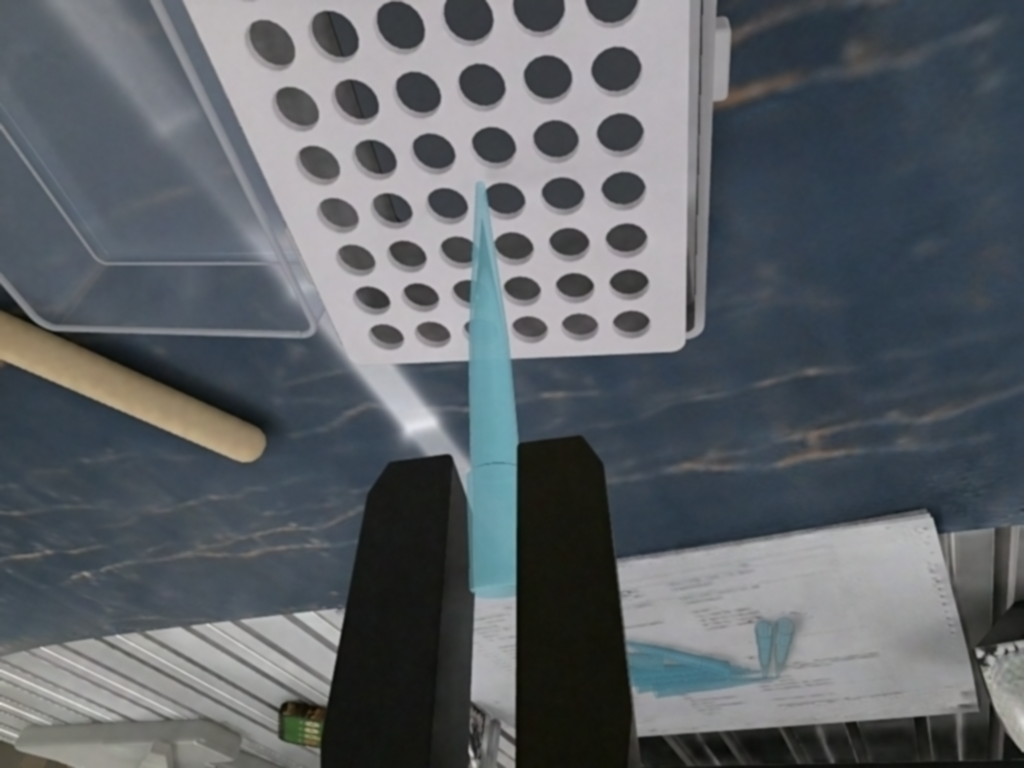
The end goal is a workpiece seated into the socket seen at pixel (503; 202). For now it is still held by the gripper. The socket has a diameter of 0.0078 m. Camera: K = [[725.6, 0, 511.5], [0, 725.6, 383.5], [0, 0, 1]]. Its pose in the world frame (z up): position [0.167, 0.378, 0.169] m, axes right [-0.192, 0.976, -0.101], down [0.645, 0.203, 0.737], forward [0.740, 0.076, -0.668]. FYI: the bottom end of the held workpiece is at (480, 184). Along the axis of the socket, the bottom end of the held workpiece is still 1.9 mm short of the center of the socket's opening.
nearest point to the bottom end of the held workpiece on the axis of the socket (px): (502, 208)
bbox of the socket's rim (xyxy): [482, 183, 525, 220]
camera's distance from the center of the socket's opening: 13.4 cm
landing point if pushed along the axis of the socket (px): (481, 178)
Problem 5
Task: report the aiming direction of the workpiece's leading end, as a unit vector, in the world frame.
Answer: [-0.23, -0.21, -0.95]
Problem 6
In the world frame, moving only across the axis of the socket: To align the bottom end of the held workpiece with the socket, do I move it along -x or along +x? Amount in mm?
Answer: 3.8 mm +x
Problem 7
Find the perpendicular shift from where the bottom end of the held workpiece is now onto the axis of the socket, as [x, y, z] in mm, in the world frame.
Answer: [3.8, 4.7, 0.0]
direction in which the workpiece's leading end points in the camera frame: [-0.06, -0.89, 0.45]
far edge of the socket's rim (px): (499, 219)
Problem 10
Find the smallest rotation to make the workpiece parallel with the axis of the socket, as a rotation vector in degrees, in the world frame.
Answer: [12, -13, 0]
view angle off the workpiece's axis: 48°
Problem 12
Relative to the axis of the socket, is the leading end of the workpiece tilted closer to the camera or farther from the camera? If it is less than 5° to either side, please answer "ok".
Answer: closer
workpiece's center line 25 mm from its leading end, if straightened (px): (458, 276)
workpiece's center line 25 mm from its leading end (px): (486, 305)
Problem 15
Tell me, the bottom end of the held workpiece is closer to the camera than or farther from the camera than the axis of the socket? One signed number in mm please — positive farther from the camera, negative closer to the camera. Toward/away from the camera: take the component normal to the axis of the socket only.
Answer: -3.8
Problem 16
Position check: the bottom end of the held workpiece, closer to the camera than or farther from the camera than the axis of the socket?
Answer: closer
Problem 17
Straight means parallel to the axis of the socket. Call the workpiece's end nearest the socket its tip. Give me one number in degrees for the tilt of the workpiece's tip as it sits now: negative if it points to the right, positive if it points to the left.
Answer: +12°
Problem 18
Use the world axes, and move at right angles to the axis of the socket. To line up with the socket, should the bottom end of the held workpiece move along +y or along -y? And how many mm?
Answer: 4.7 mm +y
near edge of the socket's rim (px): (508, 183)
